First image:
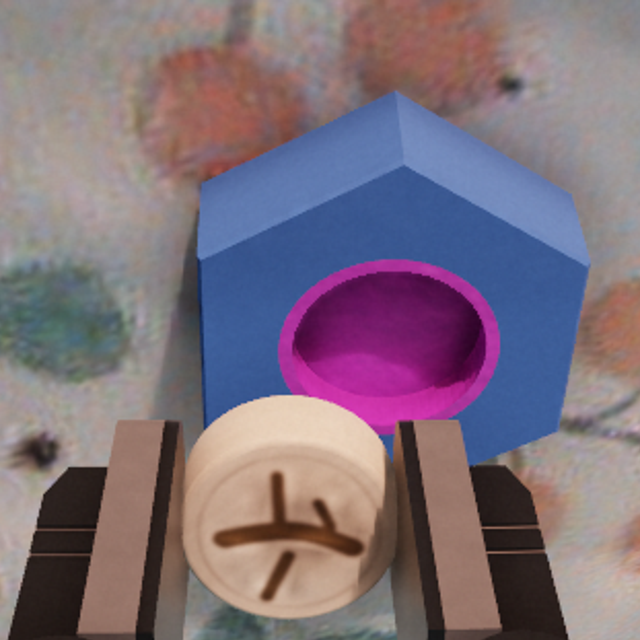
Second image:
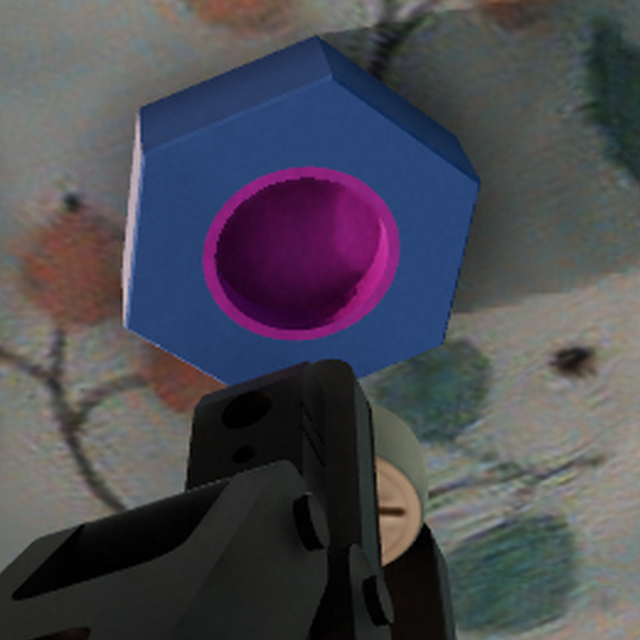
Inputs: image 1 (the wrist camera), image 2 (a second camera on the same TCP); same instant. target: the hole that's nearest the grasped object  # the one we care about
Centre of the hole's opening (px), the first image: [389, 351]
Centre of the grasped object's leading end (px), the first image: [289, 485]
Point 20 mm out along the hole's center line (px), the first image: [399, 451]
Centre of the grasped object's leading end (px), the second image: [335, 461]
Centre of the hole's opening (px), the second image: [302, 256]
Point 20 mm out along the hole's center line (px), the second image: [321, 326]
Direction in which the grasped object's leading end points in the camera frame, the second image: [0.01, -0.58, 0.82]
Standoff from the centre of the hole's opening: 31 mm
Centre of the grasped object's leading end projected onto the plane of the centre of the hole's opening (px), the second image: [304, 338]
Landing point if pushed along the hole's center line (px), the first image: [287, 320]
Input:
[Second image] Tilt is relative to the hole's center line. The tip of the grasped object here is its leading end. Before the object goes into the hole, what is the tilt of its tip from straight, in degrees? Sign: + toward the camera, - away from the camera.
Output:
+3°
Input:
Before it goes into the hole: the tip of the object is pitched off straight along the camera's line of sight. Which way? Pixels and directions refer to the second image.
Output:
Toward the lens
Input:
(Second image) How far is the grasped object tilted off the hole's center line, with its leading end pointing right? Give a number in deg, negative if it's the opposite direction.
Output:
11
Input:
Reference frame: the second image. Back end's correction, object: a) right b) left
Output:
a
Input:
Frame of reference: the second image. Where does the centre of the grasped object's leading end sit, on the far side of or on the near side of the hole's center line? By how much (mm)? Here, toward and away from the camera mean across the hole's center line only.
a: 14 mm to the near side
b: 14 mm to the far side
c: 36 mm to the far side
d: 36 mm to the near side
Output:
b
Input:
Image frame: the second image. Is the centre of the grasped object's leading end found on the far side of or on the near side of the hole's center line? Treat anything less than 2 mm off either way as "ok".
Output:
Far side
